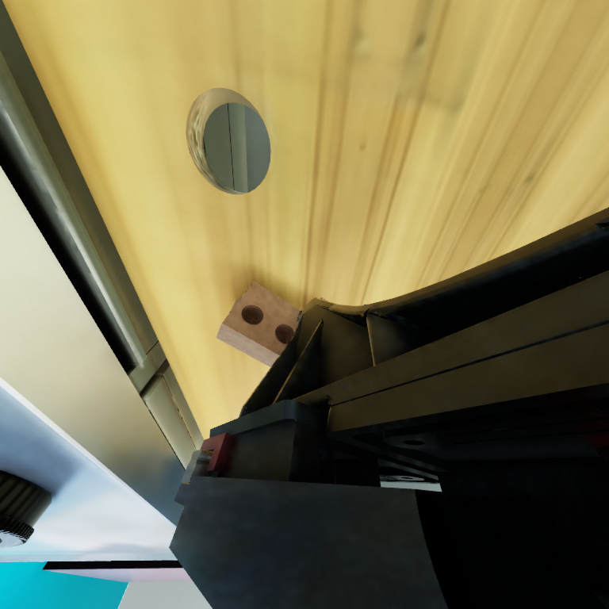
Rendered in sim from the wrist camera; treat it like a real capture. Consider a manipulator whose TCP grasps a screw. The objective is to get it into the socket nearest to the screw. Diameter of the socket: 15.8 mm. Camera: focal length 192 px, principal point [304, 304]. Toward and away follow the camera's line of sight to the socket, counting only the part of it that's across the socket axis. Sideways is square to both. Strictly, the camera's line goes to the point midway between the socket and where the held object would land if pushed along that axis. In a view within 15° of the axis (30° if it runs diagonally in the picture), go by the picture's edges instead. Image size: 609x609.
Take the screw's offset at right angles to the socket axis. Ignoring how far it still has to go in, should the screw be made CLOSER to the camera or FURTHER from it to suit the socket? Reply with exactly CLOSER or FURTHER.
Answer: CLOSER
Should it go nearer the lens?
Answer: Yes
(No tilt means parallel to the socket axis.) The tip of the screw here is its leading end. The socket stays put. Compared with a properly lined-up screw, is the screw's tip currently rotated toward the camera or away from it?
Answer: The tip is rotated 15° toward the camera.
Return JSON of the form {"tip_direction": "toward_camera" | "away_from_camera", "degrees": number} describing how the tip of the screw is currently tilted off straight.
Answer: {"tip_direction": "toward_camera", "degrees": 15}
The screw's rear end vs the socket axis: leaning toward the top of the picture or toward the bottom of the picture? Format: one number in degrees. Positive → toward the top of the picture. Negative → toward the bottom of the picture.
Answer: 0
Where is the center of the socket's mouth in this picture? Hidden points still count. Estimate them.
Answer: [285, 333]
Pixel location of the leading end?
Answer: [298, 322]
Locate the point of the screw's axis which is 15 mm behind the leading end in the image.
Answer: [311, 310]
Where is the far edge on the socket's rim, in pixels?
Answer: [291, 327]
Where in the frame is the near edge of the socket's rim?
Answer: [278, 340]
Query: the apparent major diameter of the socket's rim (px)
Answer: 21
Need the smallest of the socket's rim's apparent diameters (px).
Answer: 18
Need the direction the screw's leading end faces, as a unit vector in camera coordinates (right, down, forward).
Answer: [-0.61, 0.60, 0.52]
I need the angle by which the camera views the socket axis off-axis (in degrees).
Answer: 33
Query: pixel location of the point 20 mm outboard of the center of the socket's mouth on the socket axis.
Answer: [297, 322]
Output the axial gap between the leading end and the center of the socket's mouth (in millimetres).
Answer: 14.2
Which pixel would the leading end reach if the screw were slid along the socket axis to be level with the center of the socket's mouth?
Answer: [289, 330]
